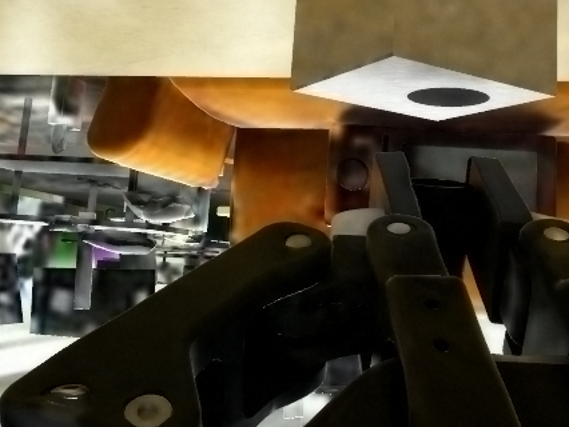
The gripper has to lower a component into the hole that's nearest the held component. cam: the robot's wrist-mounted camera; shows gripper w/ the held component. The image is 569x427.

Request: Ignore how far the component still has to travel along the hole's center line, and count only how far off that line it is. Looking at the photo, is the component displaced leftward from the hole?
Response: Yes

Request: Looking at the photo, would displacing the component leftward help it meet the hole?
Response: No

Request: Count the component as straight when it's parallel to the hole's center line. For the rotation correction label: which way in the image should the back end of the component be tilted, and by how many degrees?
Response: Right, 2°

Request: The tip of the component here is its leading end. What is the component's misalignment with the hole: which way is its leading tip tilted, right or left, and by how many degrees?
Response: Right, 2 degrees

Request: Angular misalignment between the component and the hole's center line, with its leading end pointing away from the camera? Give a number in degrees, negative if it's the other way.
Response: -14

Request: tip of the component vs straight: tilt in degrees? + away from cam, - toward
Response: -14°
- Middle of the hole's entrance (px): (448, 97)
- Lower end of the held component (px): (436, 182)
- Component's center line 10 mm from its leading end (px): (433, 224)
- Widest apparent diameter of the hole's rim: 83 px
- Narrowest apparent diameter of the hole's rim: 19 px
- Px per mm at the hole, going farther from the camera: 1.0
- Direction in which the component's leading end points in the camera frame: [0.05, -1.00, -0.06]
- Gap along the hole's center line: 20.5 mm
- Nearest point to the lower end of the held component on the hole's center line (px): (445, 183)
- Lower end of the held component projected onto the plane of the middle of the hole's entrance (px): (438, 97)
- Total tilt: 14°
